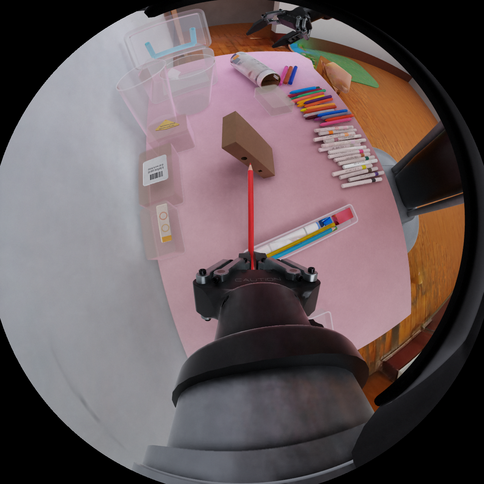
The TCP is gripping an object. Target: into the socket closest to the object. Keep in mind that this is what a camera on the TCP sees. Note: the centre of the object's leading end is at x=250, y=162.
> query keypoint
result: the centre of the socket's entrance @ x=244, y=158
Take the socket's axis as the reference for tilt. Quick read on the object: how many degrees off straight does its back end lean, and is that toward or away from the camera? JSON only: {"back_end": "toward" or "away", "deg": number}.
{"back_end": "away", "deg": 4}
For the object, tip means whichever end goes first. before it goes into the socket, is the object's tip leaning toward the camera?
yes
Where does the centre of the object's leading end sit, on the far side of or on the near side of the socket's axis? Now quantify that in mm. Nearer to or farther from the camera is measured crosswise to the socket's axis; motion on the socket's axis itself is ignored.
Can't tell exactly from this view: somewhere between 6.0 mm to the near side and 6.0 mm to the far side. I'd look again from closer, or from another side.
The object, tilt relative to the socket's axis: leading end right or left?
right
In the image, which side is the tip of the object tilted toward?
Right
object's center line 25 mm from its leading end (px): x=250, y=178
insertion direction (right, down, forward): [-0.03, -1.00, 0.09]
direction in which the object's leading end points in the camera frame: [0.00, -1.00, 0.02]
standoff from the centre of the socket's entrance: 9.7 mm
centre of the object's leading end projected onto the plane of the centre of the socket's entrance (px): x=250, y=157
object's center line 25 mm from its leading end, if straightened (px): x=251, y=178
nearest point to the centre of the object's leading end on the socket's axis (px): x=244, y=164
